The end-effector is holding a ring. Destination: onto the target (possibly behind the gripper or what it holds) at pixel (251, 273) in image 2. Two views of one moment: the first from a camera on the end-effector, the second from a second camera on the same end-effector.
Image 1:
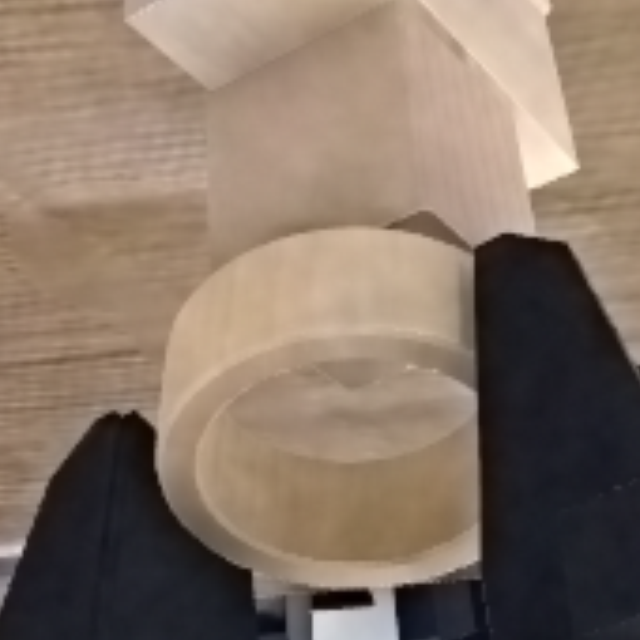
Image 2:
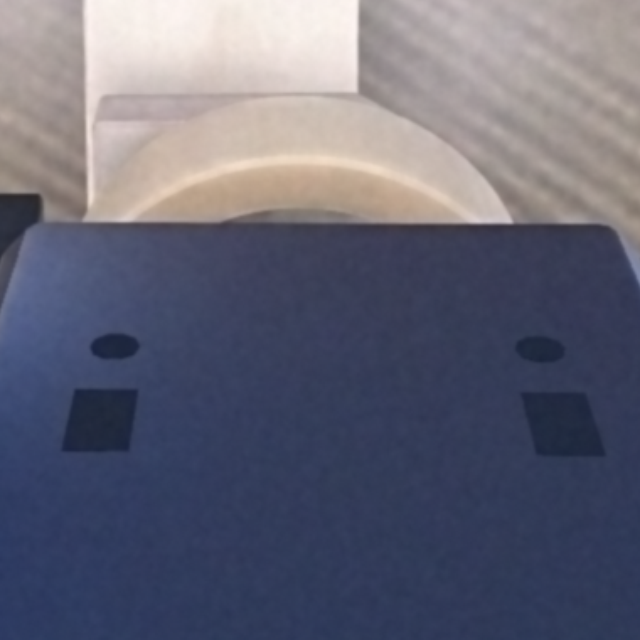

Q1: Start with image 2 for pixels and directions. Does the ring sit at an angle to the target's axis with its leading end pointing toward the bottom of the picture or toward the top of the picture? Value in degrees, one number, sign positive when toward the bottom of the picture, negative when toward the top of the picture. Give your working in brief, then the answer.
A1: Leading end at (294, 318)
10 mm back along its center line: (295, 369)
If it were straight, that would be at (305, 343)
The difference has a component of 27.7 px toward the bottom of the picture
At about 11.76 px/mm, that's 27.7 / 11.76 = 2.4 mm
Its rear end leans asin(2.4 / 10) = 14° that way, so its leading end points toward the top of the picture
=> -14
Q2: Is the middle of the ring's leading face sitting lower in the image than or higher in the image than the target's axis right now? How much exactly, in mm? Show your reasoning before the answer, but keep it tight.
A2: Leading end at (294, 318), target at (251, 273)
Gap along the axis ≈ 7.1 mm
Pushed straight on, it lands at (287, 302)
Its miss has a component of 29.2 px toward the bottom of the picture
Scale that way ≈ 10.61 px/mm
Offset = 29.2 / 10.61 = 2.8 mm
=> Lower, 2.8 mm
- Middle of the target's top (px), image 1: (384, 311)
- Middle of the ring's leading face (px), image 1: (352, 366)
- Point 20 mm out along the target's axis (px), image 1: (403, 473)
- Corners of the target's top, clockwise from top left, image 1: (205, 303), (429, 206), (557, 318), (348, 397)
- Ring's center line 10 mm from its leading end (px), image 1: (354, 437)
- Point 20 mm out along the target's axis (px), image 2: (267, 318)
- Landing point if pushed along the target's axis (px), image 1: (347, 311)
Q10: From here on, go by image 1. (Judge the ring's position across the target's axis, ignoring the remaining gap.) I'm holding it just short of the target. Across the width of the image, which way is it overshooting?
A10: To the left.
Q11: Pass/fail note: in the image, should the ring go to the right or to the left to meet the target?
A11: To the right
